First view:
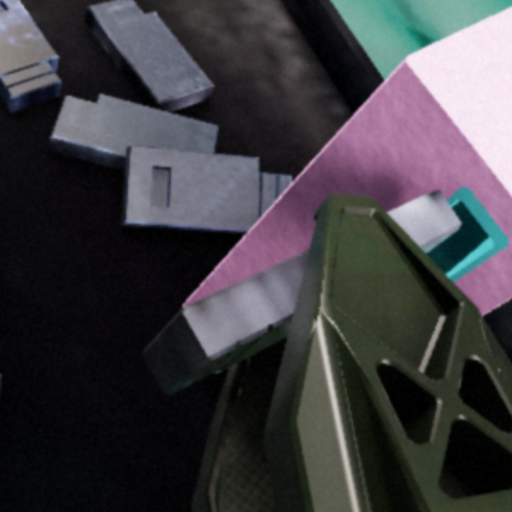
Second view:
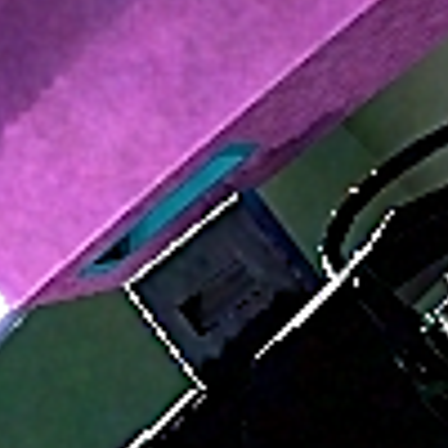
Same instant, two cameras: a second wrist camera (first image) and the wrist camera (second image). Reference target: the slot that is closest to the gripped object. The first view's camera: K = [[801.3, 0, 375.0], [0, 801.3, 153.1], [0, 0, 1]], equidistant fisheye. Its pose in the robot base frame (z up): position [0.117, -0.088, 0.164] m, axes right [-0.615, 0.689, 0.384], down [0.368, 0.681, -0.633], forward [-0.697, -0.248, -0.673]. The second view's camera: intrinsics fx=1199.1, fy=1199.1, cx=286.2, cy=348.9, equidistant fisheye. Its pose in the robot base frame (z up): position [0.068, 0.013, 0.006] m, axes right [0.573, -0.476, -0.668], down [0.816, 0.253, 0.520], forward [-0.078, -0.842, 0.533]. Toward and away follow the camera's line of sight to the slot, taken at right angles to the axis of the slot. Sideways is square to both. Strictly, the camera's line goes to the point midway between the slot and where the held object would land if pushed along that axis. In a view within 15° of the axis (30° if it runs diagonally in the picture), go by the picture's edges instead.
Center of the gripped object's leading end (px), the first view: [412, 236]
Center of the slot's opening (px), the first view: [435, 253]
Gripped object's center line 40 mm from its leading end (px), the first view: [179, 355]
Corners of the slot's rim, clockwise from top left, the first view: [382, 259], [459, 198], [496, 245], [414, 301]
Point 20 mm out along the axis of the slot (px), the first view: [347, 322]
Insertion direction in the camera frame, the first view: [0.61, -0.37, 0.70]
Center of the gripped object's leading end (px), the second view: [187, 235]
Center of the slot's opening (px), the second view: [167, 210]
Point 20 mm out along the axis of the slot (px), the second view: [265, 351]
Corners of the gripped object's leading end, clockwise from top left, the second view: [122, 285], [237, 192], [253, 185], [141, 275]
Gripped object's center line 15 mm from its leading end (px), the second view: [263, 336]
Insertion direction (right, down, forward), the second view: [-0.57, -0.82, 0.08]
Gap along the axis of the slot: 3 mm
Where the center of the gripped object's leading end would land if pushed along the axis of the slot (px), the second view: [173, 216]
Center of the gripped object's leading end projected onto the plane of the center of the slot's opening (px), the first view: [424, 227]

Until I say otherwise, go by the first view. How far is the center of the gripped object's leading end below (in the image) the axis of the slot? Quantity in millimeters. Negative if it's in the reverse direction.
-4

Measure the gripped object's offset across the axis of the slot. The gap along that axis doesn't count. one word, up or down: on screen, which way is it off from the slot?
up

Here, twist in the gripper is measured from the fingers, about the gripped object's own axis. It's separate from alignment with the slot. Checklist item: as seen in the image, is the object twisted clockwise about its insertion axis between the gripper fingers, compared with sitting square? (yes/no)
Yes

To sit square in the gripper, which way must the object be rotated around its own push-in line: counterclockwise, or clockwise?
It must be rotated counterclockwise, by 5 degrees.

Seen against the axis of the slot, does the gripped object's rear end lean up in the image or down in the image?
Up

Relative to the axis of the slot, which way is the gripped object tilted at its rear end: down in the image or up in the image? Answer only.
Up
